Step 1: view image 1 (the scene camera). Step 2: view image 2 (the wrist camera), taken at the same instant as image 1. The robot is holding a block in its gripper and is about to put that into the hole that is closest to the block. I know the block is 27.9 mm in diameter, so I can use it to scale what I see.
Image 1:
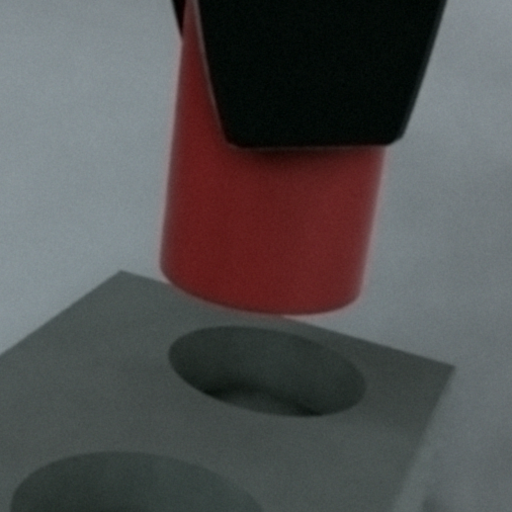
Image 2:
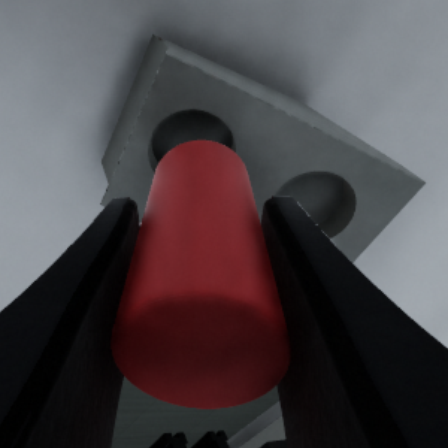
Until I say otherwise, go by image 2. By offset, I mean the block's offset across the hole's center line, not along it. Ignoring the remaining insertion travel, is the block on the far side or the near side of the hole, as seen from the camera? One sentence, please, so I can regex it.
It is on the far side.

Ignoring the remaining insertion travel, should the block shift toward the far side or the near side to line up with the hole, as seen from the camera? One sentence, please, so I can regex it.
It should shift toward the near side.

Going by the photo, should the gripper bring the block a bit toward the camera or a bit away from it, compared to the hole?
A bit toward the camera, 4.2 mm.

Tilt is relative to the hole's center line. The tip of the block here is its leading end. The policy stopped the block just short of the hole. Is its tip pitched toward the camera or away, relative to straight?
Its tip is pitched toward the camera.

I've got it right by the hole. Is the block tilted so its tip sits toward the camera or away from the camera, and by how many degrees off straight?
Tip toward the camera, 2°

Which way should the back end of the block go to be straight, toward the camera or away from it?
Toward the camera, by 2°.

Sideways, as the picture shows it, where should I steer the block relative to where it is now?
Further left

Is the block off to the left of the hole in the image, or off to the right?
It's off to the right.
